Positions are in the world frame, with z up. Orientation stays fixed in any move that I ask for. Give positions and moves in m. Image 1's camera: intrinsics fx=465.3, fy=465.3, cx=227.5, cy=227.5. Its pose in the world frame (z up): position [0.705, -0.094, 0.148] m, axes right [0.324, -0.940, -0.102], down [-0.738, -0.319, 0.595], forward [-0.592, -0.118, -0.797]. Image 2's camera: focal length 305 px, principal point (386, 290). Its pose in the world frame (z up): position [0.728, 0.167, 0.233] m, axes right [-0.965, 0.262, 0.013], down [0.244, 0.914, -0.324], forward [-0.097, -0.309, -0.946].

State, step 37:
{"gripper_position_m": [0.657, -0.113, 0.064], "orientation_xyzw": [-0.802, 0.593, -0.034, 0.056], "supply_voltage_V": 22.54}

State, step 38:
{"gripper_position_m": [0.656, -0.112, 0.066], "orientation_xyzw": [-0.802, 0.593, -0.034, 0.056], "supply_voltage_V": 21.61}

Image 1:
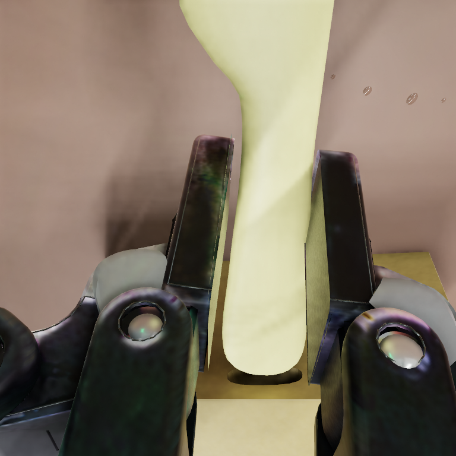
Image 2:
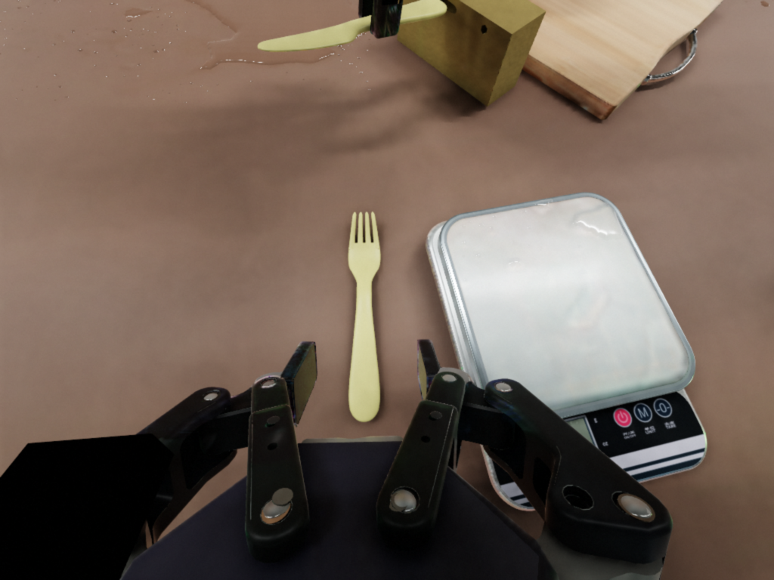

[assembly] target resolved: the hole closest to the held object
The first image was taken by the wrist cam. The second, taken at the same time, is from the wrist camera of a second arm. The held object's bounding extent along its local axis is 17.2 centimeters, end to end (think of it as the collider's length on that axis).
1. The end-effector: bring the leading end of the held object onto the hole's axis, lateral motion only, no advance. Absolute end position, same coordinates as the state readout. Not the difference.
[0.656, -0.113, 0.064]
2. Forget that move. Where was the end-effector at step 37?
[0.657, -0.113, 0.064]
